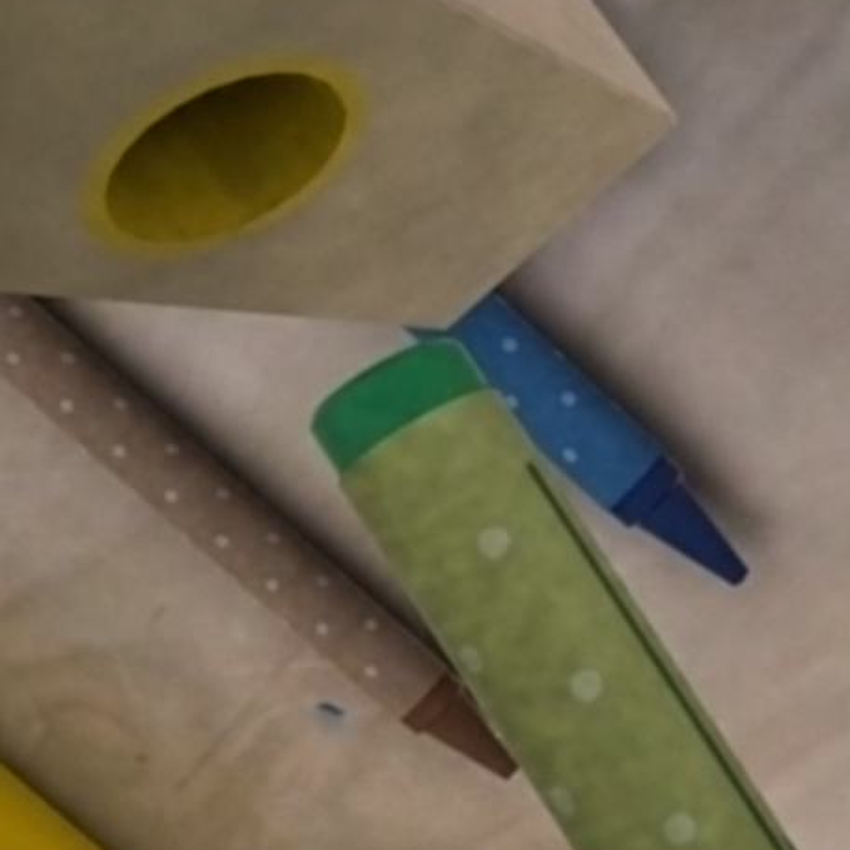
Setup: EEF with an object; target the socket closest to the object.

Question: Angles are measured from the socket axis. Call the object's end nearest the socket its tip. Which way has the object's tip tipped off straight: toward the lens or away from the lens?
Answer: Toward the lens, by 6°.

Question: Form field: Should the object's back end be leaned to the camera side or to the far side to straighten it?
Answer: The back end should be leaned 6° to the camera side.

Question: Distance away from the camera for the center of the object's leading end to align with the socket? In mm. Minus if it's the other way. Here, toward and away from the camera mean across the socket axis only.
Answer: -3

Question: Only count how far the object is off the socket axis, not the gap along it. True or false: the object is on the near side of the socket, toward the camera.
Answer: False
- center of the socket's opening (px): (231, 161)
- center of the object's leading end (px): (383, 382)
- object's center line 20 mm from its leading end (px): (629, 763)
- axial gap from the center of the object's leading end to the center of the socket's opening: 11 mm
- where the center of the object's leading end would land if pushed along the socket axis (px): (254, 194)
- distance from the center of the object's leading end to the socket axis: 3 mm
